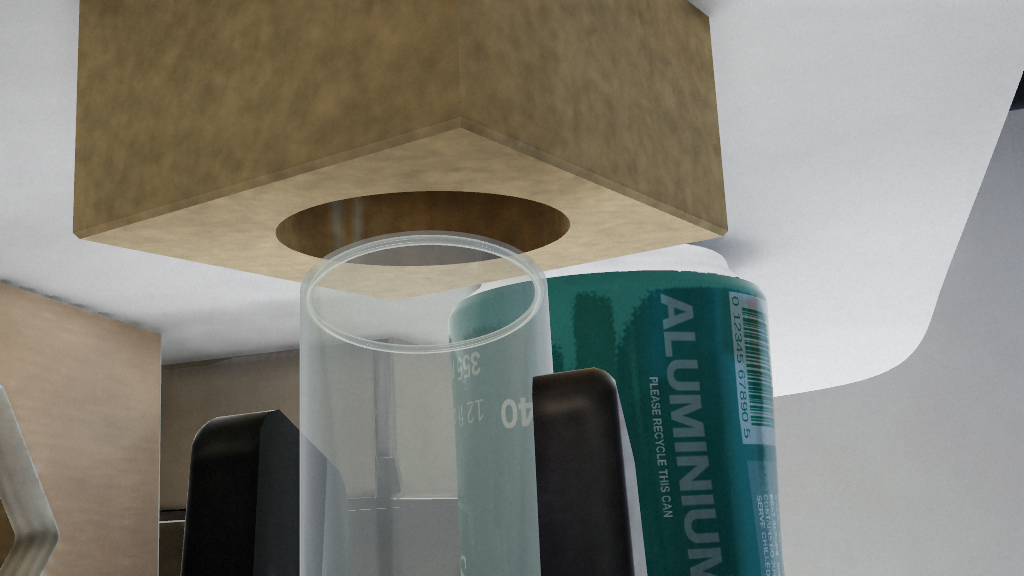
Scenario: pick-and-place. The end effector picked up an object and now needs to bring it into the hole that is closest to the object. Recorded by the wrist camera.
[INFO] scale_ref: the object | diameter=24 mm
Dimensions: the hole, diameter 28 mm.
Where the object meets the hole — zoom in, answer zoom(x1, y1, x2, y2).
zoom(160, 56, 680, 576)
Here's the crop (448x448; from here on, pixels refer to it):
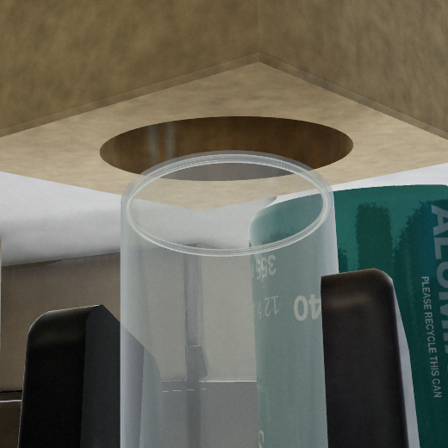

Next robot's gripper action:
Tilt the object's back end 16.9 degrees away from the viewer, pivoting on its leading end. Move the object 3.2 mm toward the viewer. Then slide it straight in.

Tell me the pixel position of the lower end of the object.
[228, 205]

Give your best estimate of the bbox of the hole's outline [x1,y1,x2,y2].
[99, 116, 353, 180]

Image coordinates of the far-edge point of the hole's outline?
[228, 180]

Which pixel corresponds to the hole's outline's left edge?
[100, 156]

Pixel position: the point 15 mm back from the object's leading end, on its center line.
[232, 330]

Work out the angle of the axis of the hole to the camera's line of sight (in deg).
75.4

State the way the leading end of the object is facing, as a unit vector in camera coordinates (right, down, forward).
[-0.07, -0.88, 0.48]

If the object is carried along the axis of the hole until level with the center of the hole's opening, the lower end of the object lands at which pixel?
[226, 159]

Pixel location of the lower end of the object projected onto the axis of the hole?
[229, 200]

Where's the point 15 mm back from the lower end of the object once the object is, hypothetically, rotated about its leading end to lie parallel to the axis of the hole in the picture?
[232, 339]
